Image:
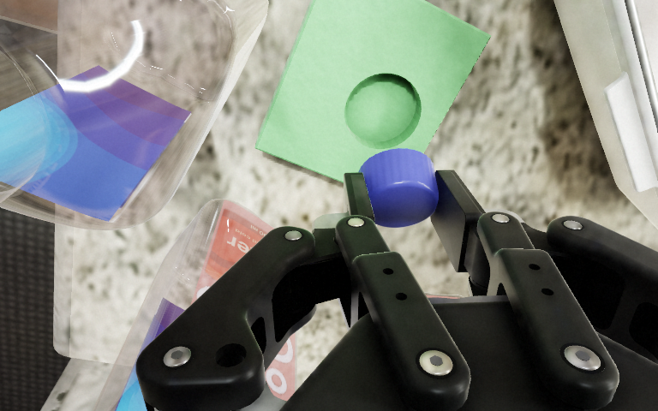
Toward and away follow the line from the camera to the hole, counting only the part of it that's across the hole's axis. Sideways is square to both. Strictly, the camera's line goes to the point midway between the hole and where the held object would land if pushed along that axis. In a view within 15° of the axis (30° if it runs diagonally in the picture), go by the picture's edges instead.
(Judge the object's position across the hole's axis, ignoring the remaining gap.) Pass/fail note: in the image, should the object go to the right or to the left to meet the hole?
To the right

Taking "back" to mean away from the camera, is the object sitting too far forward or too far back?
too far back

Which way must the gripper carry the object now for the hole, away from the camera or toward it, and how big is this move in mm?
Toward the camera, 15.1 mm.

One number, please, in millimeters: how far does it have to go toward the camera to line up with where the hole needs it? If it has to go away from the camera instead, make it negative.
+15.1 mm

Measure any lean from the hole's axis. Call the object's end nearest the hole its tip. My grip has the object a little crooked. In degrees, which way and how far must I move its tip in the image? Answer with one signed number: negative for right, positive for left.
14.0°

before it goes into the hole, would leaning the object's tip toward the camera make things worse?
yes

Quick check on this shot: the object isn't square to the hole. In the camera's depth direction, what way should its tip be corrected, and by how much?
Away from the camera, 21.7°
